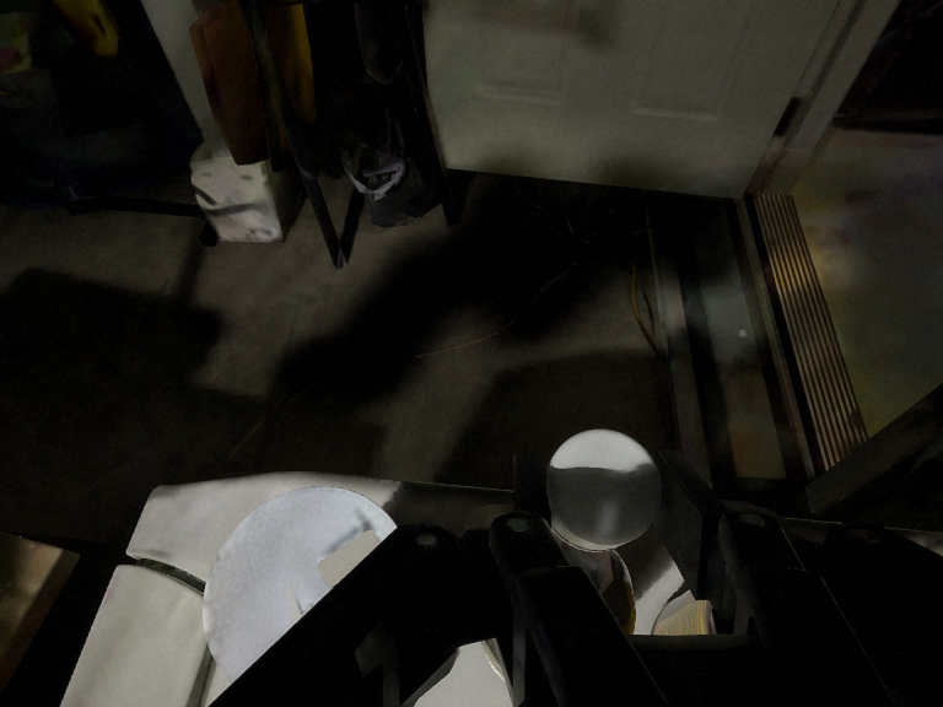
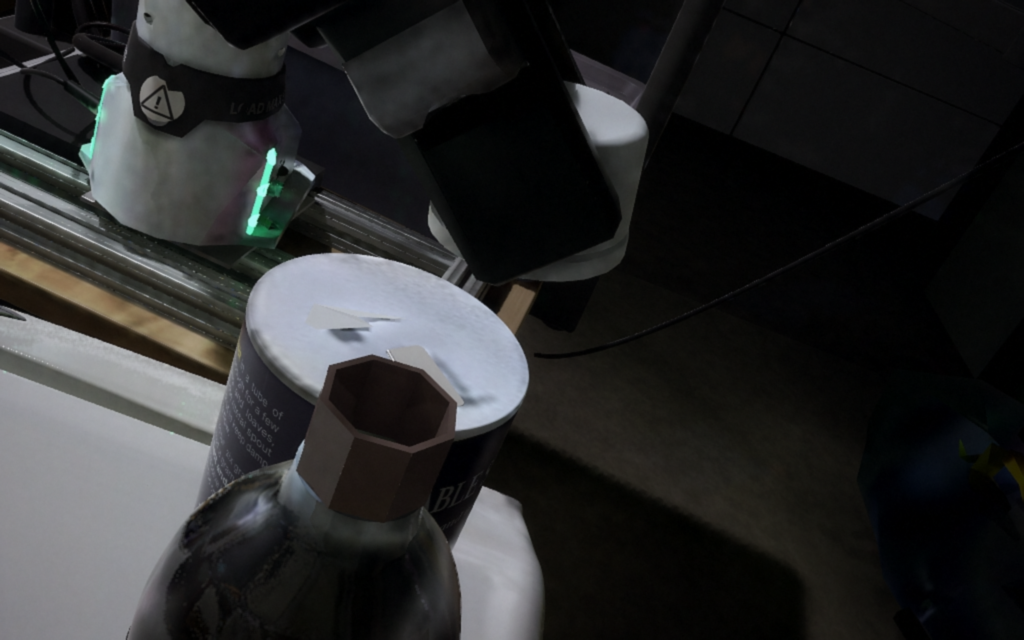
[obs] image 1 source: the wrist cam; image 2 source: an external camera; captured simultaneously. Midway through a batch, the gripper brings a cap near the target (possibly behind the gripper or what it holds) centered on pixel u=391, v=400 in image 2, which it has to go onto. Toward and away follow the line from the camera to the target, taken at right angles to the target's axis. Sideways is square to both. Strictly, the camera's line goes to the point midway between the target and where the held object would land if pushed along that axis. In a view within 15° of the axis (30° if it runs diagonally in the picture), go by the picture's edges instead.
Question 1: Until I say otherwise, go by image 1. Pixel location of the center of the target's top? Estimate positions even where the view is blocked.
(575, 565)
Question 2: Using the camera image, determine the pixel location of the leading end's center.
(592, 495)
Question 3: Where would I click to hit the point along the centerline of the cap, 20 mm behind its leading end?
(606, 484)
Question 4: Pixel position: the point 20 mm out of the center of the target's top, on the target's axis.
(584, 549)
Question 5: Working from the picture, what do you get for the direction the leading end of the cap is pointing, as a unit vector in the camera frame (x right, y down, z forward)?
[0.01, 0.35, 0.94]
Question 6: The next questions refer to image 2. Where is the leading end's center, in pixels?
(526, 232)
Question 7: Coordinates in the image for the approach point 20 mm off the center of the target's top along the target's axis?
(426, 308)
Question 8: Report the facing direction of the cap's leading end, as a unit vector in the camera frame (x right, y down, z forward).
[-0.15, 0.84, 0.51]
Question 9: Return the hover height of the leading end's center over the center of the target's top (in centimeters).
3.89 cm
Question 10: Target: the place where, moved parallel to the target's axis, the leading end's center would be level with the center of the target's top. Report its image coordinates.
(447, 419)
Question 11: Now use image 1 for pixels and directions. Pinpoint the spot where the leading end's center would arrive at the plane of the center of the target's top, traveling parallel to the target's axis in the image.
(574, 533)
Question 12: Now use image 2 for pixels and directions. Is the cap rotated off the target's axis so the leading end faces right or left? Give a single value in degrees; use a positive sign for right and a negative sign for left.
12
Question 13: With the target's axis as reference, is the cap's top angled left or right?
left
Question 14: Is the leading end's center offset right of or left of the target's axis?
right
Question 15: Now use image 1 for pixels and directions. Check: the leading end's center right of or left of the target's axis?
left
